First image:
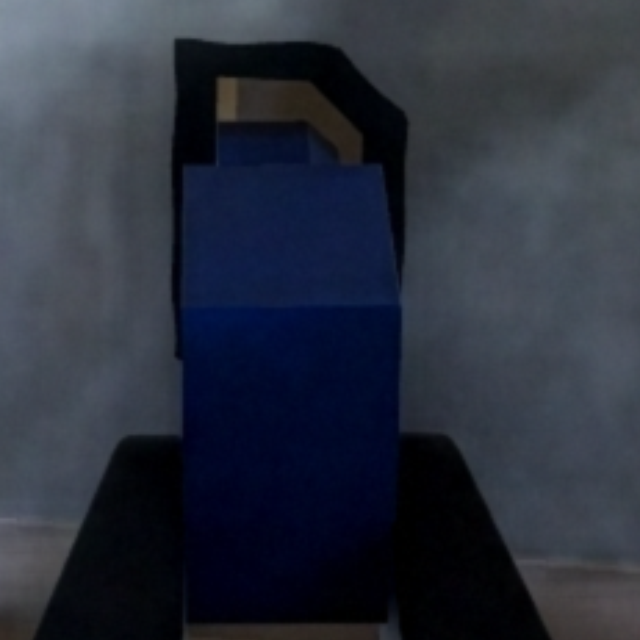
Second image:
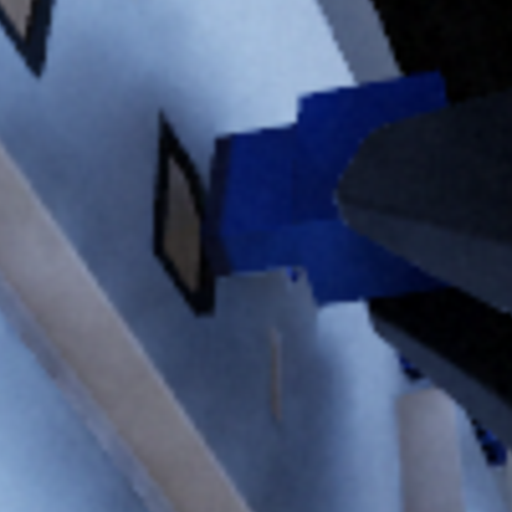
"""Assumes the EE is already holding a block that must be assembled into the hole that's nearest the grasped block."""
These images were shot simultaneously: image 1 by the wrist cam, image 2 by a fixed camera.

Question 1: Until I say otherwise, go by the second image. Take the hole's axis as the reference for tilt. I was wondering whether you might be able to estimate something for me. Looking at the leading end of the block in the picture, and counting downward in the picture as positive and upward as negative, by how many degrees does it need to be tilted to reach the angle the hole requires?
+10°
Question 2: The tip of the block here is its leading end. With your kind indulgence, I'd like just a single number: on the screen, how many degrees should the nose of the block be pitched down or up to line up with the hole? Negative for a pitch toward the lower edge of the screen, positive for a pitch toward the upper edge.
-10°
